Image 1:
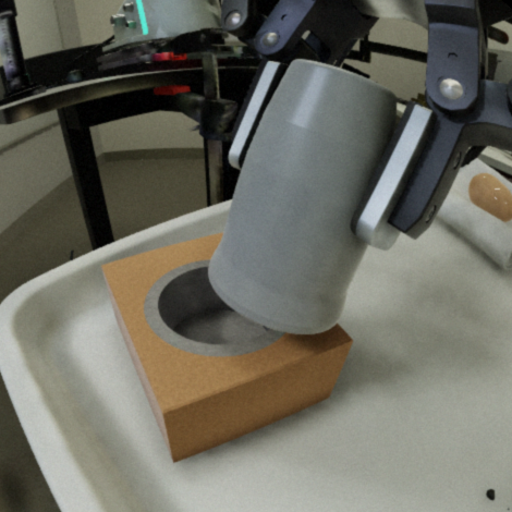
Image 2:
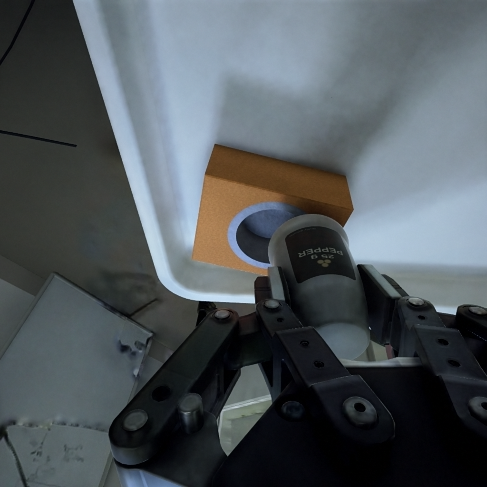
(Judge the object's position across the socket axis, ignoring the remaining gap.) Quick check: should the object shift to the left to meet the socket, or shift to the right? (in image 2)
It should shift to the left.
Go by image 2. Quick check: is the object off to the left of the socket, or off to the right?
It's off to the right.
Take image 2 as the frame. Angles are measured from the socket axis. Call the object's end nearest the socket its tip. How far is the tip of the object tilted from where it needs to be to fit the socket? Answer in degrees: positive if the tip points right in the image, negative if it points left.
-6.5°
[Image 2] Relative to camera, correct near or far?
Far
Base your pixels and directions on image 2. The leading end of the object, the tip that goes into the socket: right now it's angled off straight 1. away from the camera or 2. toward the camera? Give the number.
1
